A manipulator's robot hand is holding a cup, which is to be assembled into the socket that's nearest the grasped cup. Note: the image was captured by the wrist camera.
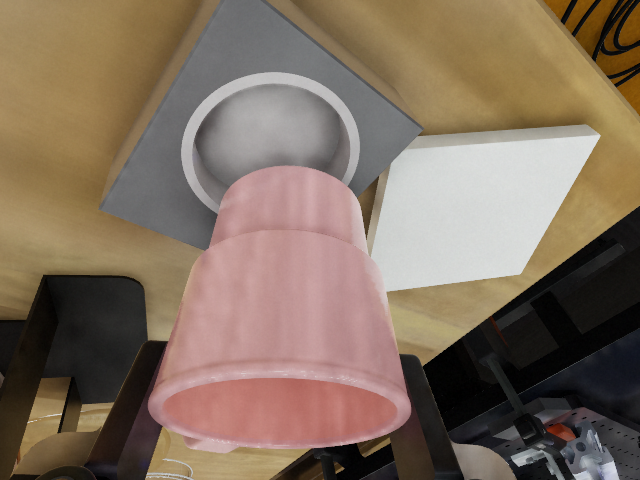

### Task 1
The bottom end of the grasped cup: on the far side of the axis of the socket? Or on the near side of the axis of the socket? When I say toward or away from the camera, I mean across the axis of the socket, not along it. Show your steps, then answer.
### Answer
Leading end at [291, 216], socket at [273, 160]
Gap along the axis ≈ 11.0 mm
Pushed straight in, it lands at [287, 196]
Its miss has a component of 37.7 px to the far side
Scale that way ≈ 2.41 px/mm
Offset = 37.7 / 2.41 = 15.6 mm
=> far side
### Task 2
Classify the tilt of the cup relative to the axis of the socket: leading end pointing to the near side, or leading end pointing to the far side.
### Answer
near side
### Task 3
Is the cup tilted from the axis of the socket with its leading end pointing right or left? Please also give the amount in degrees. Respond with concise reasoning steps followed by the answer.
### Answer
Leading end at [291, 216]
50 mm back along its center line: [284, 358]
If it were straight, that would be at [318, 341]
The difference has a component of 37.5 px left
At about 3.88 px/mm, that's 37.5 / 3.88 = 9.7 mm
Its tail end leans asin(9.7 / 50) = 11° that way, so its leading end points right
=> 11 degrees right
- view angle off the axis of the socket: 33 degrees
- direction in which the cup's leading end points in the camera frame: [-0.01, -0.79, 0.61]
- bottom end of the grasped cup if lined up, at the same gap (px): [277, 179]
